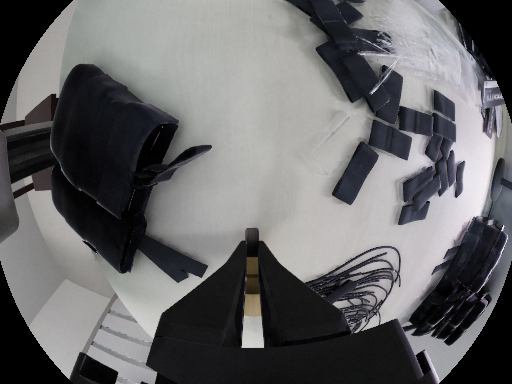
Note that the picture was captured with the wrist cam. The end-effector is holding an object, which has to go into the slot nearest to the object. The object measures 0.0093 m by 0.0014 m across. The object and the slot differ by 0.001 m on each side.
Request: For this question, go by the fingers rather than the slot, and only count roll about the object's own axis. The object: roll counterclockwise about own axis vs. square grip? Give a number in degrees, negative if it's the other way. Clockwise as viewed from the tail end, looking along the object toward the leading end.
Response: -2
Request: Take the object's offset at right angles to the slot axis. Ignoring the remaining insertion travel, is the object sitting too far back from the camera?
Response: Yes.
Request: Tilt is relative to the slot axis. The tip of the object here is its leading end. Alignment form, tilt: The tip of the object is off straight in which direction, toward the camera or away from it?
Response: The tip is off straight by 12° toward the camera.
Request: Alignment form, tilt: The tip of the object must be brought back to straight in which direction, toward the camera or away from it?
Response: The tip must be brought back 12° away from the camera.
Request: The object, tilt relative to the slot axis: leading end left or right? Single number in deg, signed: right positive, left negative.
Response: 0
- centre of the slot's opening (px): (252, 275)
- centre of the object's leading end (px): (252, 256)
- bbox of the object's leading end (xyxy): [245, 256, 259, 257]
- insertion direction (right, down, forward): [0.01, 0.94, 0.35]
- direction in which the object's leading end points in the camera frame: [0.01, 0.99, 0.14]
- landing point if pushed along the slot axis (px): (252, 272)
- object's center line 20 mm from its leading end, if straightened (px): (251, 231)
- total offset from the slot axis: 3.0 mm
